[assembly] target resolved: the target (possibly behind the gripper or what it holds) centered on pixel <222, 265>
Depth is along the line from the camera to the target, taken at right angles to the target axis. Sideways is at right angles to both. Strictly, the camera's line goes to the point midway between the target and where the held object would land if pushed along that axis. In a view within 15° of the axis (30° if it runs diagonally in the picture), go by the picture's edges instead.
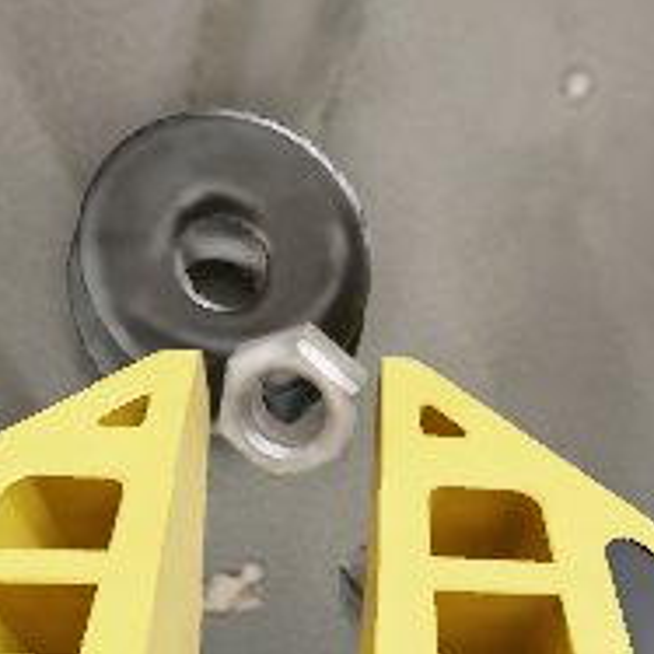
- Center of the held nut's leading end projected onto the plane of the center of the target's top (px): [329, 306]
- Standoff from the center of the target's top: 31.2 mm
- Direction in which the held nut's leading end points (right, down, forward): [0.09, -0.36, 0.93]
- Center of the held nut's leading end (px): [298, 392]
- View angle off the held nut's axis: 21.3°
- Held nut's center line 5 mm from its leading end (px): [290, 406]
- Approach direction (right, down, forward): [0.07, -0.44, 0.89]
